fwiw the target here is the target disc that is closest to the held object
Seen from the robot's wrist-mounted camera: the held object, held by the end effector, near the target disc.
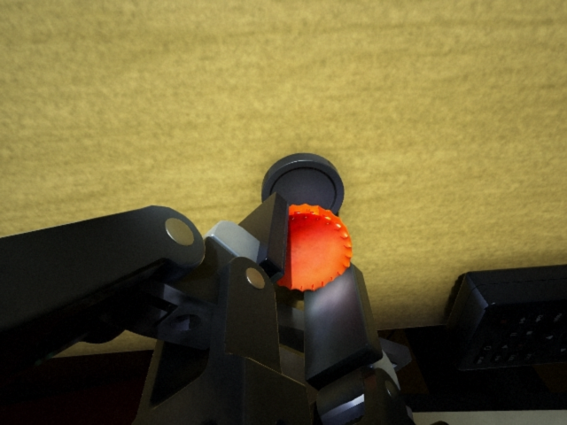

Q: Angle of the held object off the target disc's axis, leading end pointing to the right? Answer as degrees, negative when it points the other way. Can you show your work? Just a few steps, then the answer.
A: Leading end at [303, 244]
10 mm back along its center line: [303, 261]
If it were straight, that would be at [307, 264]
The difference has a component of 3.1 px to the left
At about 3.12 px/mm, that's 3.1 / 3.12 = 1.0 mm
Its tail end leans asin(1.0 / 10) = 6° that way, so its leading end points to the right
So: 6

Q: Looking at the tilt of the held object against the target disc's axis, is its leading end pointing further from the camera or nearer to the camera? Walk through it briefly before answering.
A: If it were straight, the held object would be seen about 41° from end-on
It's seen about 33° from end-on
Its tail end leans 41 - 33 = 8° nearer to the camera, so its leading end points further from the camera
So: Further

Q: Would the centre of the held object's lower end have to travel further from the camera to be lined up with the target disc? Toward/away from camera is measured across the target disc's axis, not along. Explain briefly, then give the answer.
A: Leading end at [303, 244], target disc at [303, 197]
Gap along the axis ≈ 19.8 mm
Pushed straight on, it lands at [298, 211]
Its miss has a component of 12.7 px further from the camera
Scale that way ≈ 2.12 px/mm
Offset = 12.7 / 2.12 = 6.0 mm
So: No

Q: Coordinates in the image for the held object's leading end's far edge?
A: [310, 280]

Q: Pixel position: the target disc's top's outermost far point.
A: [308, 230]

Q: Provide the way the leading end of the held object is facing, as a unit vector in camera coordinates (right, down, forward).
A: [0.06, -0.47, 0.88]
